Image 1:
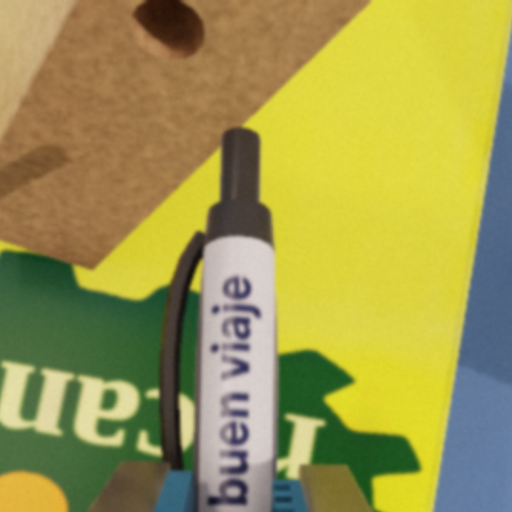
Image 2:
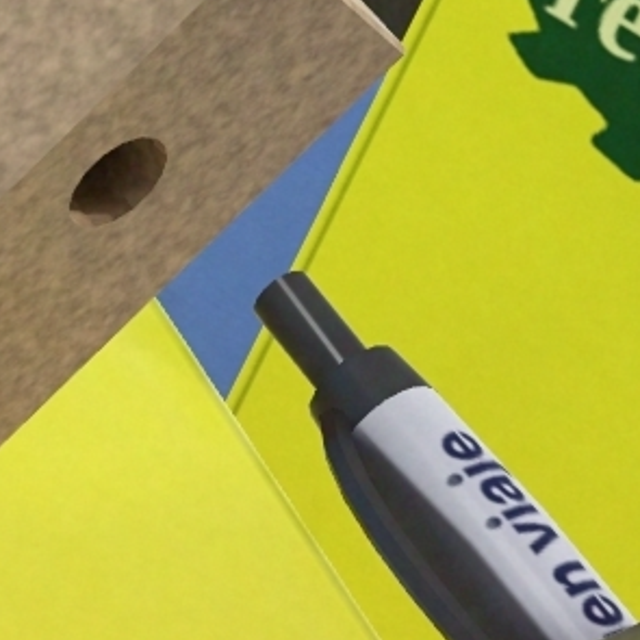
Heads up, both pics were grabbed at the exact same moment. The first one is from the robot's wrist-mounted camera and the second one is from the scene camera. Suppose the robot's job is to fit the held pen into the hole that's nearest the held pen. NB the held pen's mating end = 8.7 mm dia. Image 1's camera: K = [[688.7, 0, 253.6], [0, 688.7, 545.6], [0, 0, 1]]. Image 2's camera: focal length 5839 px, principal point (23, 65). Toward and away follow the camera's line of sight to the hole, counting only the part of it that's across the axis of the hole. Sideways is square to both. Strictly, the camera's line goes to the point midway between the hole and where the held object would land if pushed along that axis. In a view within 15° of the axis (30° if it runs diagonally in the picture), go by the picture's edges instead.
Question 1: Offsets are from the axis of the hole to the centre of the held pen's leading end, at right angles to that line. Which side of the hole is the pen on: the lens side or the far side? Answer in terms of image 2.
the far side

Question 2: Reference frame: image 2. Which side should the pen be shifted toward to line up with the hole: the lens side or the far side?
the lens side

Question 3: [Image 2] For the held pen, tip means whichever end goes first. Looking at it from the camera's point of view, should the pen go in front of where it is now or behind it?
front

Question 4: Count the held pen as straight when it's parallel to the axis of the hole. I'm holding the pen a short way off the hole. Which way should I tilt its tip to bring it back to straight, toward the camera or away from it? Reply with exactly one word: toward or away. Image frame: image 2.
away

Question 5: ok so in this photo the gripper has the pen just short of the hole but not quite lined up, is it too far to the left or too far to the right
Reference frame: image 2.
too far to the right

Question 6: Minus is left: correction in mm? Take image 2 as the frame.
-3.8 mm

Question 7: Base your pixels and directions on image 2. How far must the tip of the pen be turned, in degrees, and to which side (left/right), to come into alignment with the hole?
2 degrees, left

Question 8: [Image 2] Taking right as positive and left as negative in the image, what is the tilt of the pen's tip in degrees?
2°

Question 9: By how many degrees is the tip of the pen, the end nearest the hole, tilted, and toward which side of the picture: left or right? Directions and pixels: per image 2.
2° to the right
